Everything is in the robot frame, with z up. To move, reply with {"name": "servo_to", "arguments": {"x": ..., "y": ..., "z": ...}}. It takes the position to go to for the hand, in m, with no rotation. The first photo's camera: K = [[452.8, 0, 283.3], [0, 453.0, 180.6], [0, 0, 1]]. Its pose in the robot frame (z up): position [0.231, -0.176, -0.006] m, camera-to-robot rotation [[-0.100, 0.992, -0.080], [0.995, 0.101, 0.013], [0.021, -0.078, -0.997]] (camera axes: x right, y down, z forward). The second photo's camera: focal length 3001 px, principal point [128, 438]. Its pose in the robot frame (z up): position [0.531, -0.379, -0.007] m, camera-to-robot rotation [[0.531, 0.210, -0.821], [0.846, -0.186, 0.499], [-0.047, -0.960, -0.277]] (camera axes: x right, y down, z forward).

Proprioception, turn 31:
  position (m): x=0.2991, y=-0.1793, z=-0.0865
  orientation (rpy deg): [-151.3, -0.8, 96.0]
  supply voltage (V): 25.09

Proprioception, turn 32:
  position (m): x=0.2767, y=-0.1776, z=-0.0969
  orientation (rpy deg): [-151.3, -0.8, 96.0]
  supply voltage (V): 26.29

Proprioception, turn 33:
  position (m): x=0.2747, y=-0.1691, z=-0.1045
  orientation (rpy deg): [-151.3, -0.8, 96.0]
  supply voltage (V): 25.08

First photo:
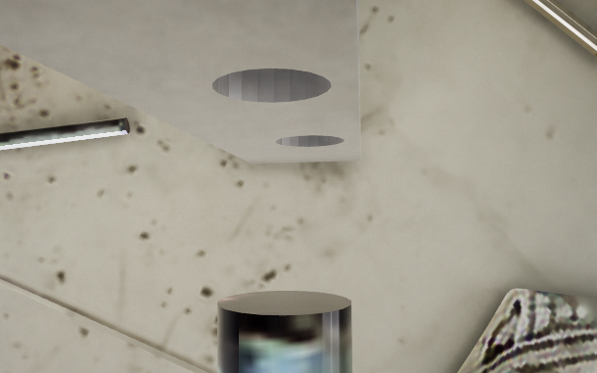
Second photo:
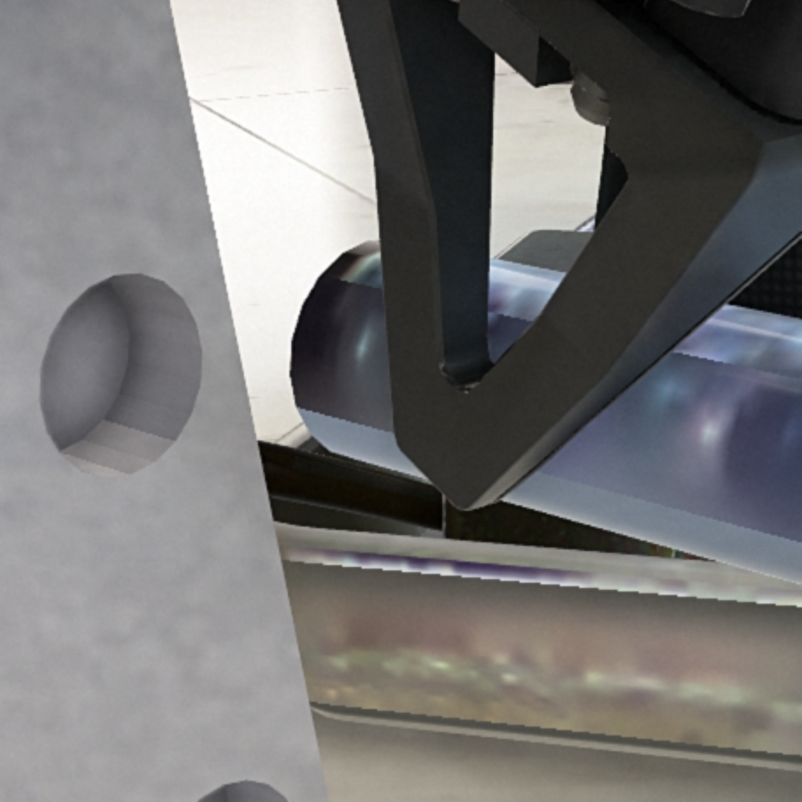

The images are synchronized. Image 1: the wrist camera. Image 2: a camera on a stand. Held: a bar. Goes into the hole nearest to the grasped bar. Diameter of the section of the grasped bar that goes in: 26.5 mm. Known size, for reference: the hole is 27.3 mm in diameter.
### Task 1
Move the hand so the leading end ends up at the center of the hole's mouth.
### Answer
{"name": "servo_to", "arguments": {"x": 0.2284, "y": -0.1764, "z": -0.1158}}

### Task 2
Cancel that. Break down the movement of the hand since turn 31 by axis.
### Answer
x=-0.0244, y=0.0102, z=-0.0180

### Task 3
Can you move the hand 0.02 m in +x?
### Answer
{"name": "servo_to", "arguments": {"x": 0.2947, "y": -0.1691, "z": -0.1045}}

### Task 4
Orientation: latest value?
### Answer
[-151.3, -0.8, 96.0]
